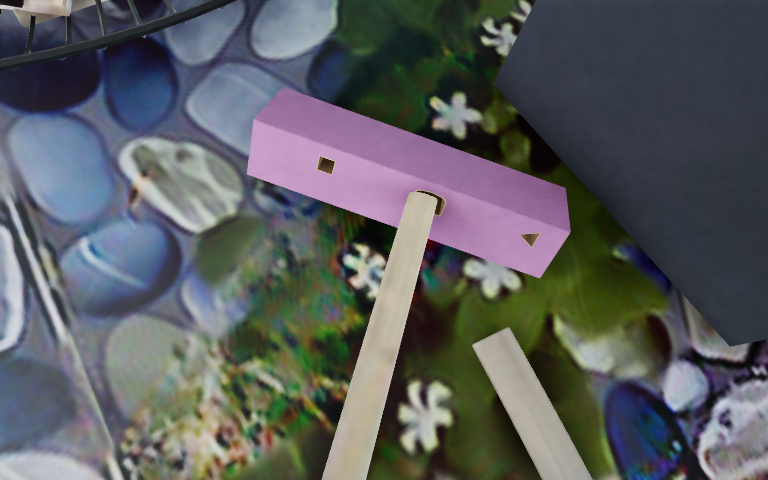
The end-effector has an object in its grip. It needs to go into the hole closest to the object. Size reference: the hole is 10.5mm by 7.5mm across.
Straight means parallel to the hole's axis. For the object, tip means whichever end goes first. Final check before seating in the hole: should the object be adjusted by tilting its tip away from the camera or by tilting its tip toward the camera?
It should be adjusted by tilting its tip 12° away from the camera.

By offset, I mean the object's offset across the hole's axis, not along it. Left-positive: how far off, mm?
2 mm

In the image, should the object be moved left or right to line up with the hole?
Right

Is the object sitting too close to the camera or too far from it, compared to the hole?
Too close

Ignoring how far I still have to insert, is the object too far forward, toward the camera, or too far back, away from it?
It's too far forward.

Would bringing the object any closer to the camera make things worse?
Yes

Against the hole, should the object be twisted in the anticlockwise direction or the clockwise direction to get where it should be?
clockwise

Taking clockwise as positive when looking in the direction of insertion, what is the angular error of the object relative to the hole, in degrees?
-6°

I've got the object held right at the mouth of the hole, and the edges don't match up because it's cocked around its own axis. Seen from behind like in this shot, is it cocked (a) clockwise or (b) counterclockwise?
b
